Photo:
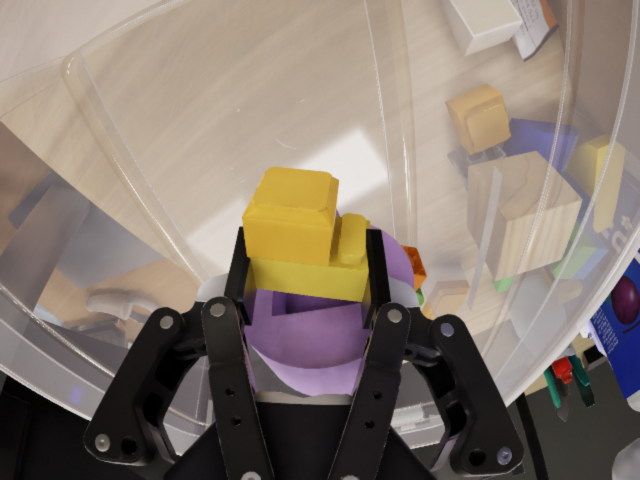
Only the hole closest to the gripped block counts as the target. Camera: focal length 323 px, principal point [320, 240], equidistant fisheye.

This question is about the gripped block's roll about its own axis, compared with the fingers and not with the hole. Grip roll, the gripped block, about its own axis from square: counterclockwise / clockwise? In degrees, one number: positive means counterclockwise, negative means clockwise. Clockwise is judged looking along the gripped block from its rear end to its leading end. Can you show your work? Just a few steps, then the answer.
Across its leading end, its midline runs from [260, 261] to [363, 274]
Square in the fingers, that would run from [259, 266] to [363, 270]
So it's rolled about 6° clockwise
Answer: -6

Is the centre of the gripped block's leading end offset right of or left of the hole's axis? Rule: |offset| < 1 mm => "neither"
left

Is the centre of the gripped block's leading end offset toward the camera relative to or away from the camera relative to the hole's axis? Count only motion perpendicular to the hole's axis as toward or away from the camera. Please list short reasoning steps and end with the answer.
Leading end at [311, 268], hole at [320, 281]
Gap along the axis ≈ 18.5 mm
Pushed straight in, it lands at [319, 291]
Its miss has a component of 10.1 px toward the camera
Scale that way ≈ 1.56 px/mm
Offset = 10.1 / 1.56 = 6.5 mm
Answer: toward

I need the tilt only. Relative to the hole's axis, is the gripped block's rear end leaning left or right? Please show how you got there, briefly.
Leading end at [311, 268]
30 mm back along its center line: [314, 216]
If it were straight, that would be at [295, 220]
The difference has a component of 19.7 px right
At about 2.56 px/mm, that's 19.7 / 2.56 = 7.7 mm
Its rear end leans asin(7.7 / 30) = 15° that way, so its leading end points left
Answer: right

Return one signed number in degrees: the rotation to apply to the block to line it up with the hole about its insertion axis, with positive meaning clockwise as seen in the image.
-10

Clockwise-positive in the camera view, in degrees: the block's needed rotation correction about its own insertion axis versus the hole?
-10°

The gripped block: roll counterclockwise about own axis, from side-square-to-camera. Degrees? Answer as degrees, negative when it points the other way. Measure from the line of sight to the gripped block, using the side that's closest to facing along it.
-5
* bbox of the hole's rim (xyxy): [271, 248, 374, 316]
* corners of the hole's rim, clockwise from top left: [274, 263], [364, 248], [374, 300], [271, 316]
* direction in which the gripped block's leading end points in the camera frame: [-0.06, 0.75, 0.66]
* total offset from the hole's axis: 6.8 mm
